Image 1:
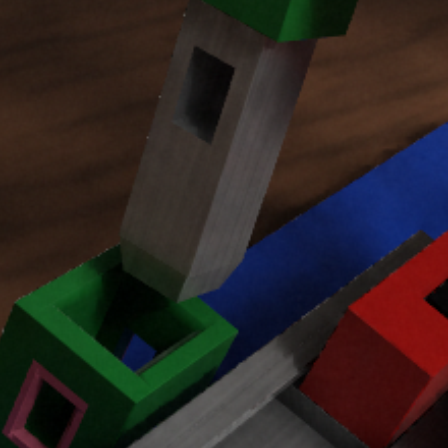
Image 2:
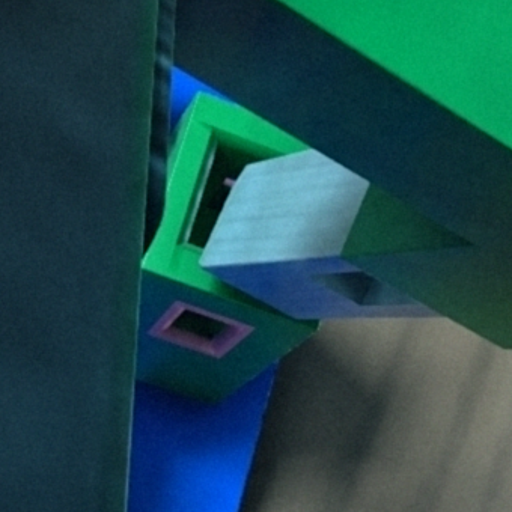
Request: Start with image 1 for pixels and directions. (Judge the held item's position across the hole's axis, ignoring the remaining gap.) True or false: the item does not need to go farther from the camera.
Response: True

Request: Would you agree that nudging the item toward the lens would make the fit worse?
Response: No

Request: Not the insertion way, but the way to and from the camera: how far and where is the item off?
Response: 6.2 mm too far from the camera

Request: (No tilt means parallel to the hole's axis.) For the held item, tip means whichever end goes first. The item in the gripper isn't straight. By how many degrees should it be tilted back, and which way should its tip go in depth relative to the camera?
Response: 14.4°, tip away from the camera

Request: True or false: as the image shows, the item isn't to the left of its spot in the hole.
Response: True

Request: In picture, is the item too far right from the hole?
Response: Yes

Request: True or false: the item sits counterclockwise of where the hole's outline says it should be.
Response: False.

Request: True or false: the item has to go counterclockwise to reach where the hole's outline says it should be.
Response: True.

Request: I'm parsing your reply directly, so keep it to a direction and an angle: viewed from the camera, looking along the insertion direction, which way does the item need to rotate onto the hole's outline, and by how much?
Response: counterclockwise 4.7°

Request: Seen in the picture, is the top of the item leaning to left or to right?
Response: left

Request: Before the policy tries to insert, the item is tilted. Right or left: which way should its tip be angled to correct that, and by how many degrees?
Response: Left, 7.1 degrees
